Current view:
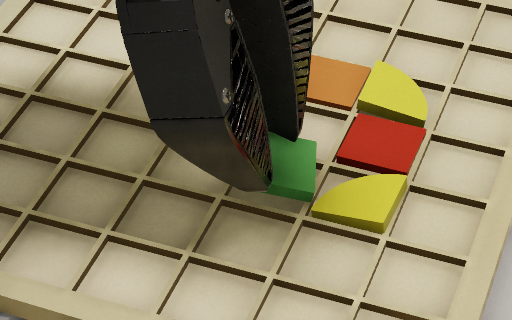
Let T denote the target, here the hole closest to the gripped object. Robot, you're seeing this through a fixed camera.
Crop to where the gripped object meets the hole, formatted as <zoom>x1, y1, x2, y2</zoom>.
<zoom>180, 60, 380, 260</zoom>
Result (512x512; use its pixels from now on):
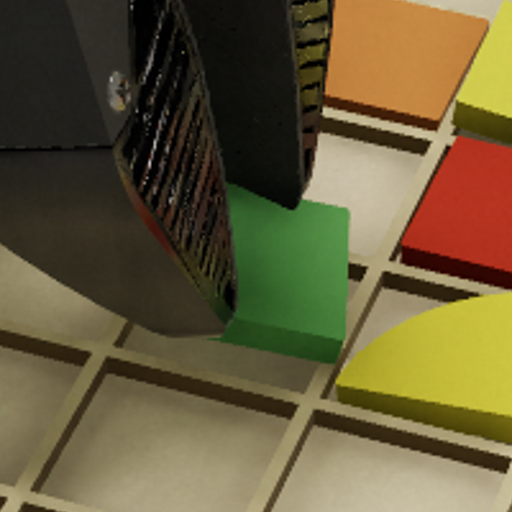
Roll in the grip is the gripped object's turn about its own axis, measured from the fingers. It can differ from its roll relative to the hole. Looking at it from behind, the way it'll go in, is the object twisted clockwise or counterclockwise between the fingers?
counterclockwise
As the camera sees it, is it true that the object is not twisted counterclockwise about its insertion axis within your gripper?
No
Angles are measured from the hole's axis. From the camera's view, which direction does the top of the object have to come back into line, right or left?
Left
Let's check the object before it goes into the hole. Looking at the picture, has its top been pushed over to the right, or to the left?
Right
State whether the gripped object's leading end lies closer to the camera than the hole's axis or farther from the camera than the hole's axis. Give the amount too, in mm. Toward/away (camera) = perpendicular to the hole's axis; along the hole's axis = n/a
closer, 0.5 mm
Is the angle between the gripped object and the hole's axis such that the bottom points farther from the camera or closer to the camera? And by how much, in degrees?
farther, 3°
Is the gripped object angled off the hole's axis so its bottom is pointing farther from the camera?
yes
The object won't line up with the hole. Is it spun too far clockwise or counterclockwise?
It's spun 17° too far counterclockwise.
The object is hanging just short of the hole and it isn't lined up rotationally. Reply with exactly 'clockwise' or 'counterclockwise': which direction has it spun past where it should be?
counterclockwise
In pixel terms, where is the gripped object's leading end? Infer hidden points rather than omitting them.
(245, 278)
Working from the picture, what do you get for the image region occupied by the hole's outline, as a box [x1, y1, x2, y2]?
[110, 222, 370, 395]
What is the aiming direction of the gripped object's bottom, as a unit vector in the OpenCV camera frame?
[-0.23, 0.70, 0.67]
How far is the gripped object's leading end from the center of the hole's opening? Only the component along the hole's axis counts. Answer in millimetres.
5.4 mm
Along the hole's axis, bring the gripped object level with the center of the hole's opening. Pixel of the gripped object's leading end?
(245, 308)
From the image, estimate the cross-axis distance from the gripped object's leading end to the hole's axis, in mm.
0.6 mm
